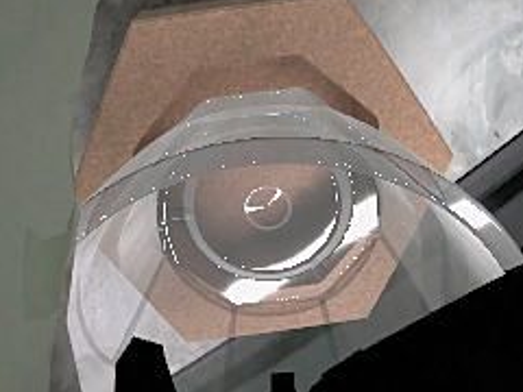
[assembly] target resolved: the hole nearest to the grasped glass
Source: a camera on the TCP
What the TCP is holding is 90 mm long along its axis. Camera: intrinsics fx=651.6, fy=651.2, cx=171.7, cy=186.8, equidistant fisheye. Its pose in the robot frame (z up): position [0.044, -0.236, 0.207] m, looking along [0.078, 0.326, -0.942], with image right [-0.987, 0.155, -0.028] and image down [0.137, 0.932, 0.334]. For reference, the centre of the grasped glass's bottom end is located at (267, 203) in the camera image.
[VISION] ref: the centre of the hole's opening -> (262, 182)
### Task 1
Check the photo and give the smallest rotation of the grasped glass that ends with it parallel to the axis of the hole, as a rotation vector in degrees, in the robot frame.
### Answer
[-1, -5, 0]
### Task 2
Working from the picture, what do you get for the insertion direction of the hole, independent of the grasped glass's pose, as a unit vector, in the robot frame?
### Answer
[0.00, 0.00, -1.00]
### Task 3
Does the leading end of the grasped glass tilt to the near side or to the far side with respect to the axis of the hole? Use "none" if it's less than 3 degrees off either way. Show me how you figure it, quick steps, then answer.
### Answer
If it were straight, the grasped glass would be seen about 22° from end-on
It's seen about 20° from end-on
Its rear end leans 22 - 20 = 2° to the near side, so its leading end points to the far side
So: none
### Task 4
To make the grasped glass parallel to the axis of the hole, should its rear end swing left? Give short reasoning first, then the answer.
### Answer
Leading end at (267, 203)
50 mm back along its center line: (273, 290)
If it were straight, that would be at (294, 292)
The difference has a component of 18.7 px left
At about 5.0 px/mm, that's 18.7 / 5.0 = 3.7 mm
Its rear end leans asin(3.7 / 50) = 4° that way, so its leading end points right
So: no
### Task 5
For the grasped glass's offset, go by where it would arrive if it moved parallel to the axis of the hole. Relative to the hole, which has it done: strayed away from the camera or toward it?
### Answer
away
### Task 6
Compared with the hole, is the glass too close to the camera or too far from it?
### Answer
Too far
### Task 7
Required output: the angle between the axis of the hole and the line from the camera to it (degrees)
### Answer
20 degrees
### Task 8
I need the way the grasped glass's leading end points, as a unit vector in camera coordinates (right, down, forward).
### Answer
[0.11, -0.32, 0.94]
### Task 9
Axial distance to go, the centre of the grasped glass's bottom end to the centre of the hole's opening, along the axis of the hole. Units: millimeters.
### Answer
6.4 mm
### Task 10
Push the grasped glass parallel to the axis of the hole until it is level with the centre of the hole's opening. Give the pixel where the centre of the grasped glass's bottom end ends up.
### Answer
(265, 194)
